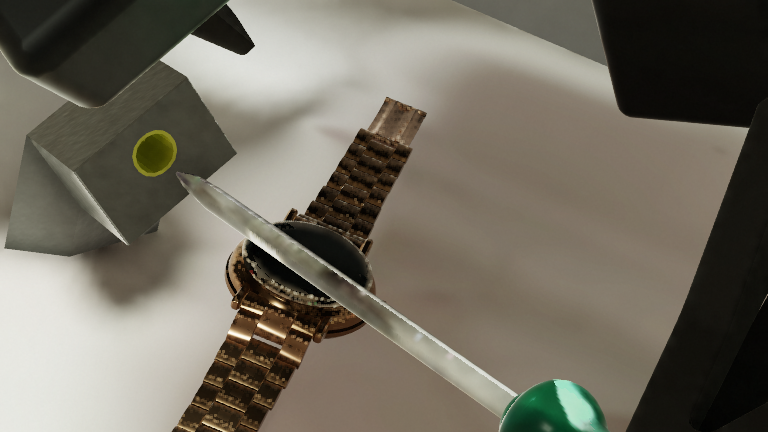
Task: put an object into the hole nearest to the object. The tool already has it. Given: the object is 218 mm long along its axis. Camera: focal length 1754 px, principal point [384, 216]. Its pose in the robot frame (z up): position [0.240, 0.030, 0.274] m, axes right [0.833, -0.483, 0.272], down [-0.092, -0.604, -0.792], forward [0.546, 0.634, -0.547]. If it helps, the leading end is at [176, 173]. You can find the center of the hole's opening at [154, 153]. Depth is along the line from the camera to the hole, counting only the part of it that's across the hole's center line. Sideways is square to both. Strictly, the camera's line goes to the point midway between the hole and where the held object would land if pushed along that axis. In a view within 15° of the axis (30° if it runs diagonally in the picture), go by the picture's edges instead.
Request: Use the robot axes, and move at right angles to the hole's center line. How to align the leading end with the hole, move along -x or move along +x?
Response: +x
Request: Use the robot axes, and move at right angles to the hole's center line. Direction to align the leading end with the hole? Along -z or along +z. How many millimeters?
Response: -z, 0.6 mm
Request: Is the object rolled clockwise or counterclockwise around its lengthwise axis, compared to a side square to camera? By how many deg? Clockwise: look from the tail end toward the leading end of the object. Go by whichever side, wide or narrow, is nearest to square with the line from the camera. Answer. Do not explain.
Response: Clockwise, 11.4 degrees
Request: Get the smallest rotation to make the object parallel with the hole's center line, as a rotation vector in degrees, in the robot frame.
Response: [-3, -1, -5]
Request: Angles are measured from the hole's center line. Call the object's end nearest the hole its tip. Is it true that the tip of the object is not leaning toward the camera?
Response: No
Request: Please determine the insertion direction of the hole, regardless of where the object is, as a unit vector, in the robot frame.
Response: [0.00, 0.95, -0.30]
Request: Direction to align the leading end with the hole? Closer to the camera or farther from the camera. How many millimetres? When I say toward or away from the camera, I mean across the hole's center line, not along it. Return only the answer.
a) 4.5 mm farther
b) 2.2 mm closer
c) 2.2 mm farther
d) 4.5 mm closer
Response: c
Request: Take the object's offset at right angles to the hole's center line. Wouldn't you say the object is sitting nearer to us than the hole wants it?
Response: Yes
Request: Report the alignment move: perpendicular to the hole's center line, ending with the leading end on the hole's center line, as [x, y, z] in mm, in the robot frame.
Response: [2.2, -0.2, -0.6]
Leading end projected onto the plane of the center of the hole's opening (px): [146, 151]
